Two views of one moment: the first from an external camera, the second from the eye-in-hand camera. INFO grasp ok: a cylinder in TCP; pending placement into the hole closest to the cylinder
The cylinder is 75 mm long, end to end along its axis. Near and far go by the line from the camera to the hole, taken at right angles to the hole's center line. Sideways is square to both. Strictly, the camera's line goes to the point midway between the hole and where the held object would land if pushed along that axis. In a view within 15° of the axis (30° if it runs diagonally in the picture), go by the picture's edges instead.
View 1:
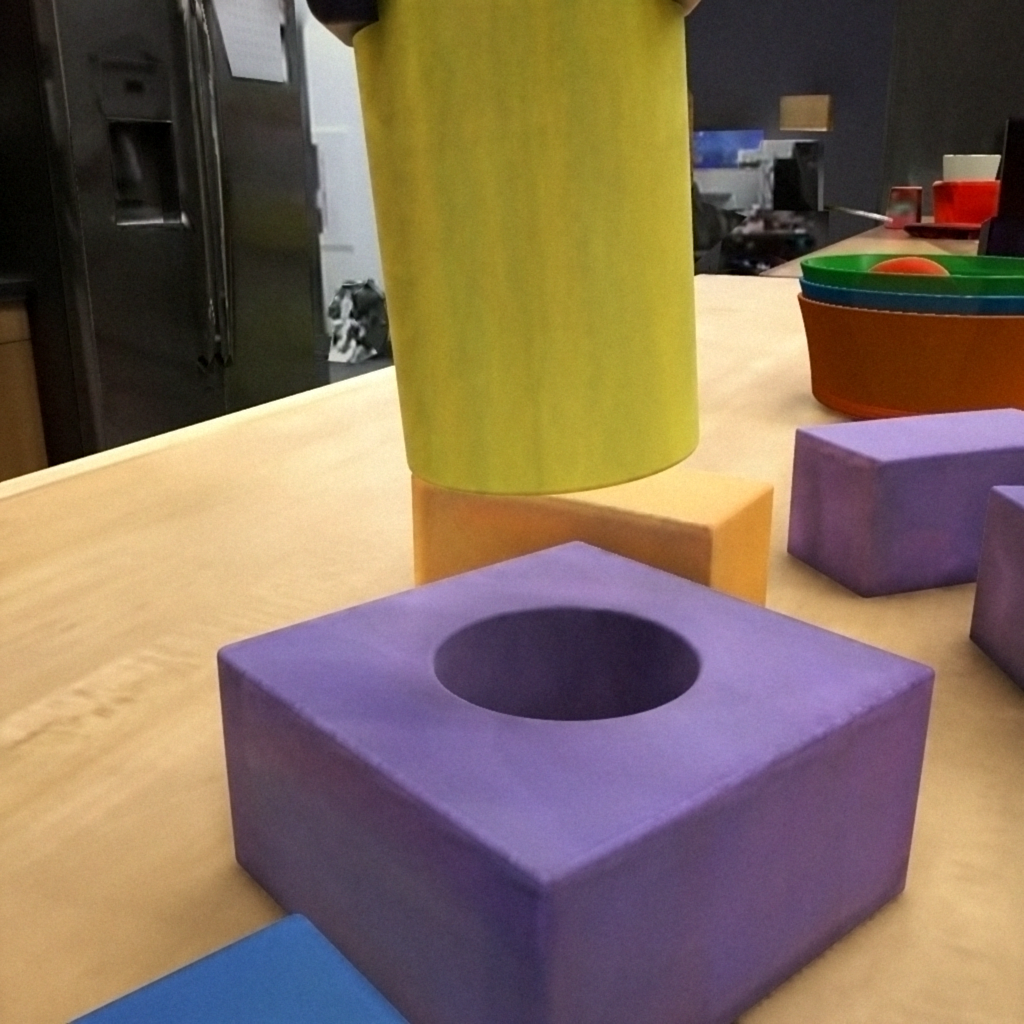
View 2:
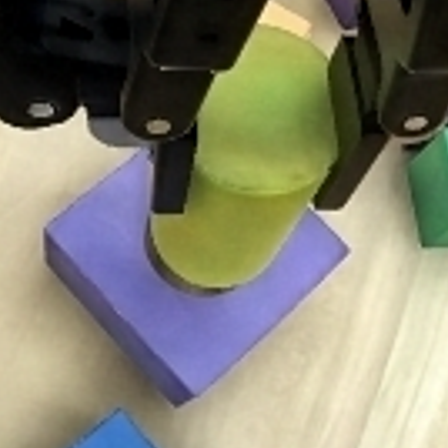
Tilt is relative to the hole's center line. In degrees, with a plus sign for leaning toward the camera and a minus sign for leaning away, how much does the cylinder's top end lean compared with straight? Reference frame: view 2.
+4°
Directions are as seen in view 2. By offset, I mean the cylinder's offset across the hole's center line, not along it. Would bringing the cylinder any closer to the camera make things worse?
Yes
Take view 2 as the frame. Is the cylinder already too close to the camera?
Yes
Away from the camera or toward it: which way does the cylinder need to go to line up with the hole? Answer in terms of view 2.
away
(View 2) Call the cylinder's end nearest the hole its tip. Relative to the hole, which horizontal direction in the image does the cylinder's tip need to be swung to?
Left
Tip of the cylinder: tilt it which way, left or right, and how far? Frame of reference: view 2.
4° to the left
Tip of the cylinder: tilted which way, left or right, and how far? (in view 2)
4° to the right
